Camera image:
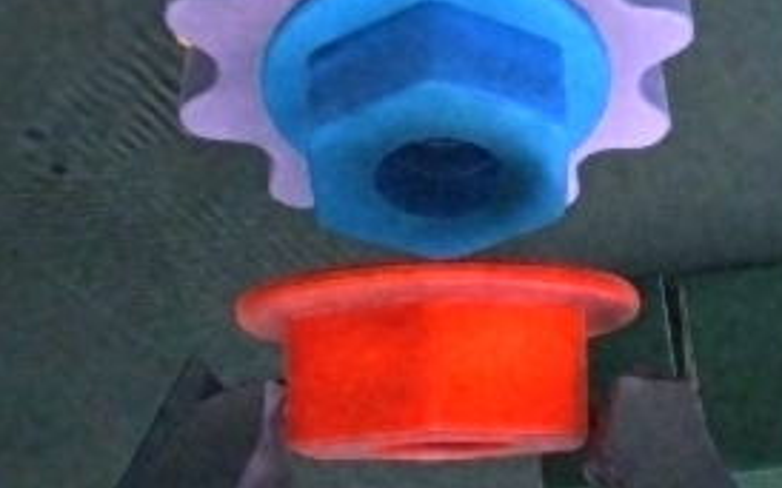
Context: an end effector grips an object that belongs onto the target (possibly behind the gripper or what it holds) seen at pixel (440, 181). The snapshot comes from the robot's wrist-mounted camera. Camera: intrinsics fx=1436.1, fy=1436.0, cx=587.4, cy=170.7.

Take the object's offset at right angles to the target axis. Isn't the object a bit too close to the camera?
Yes

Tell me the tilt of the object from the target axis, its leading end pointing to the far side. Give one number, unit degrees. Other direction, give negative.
-24

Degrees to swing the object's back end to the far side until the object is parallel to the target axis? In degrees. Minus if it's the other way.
-24

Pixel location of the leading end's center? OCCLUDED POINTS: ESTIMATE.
(440,296)

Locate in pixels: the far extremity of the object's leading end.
(442,328)

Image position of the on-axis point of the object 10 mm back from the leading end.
(442,412)

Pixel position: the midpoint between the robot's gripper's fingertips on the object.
(439,358)

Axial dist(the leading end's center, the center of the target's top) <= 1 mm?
No

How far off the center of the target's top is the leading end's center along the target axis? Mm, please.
14.3 mm

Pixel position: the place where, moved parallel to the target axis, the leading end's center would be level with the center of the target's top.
(437,169)
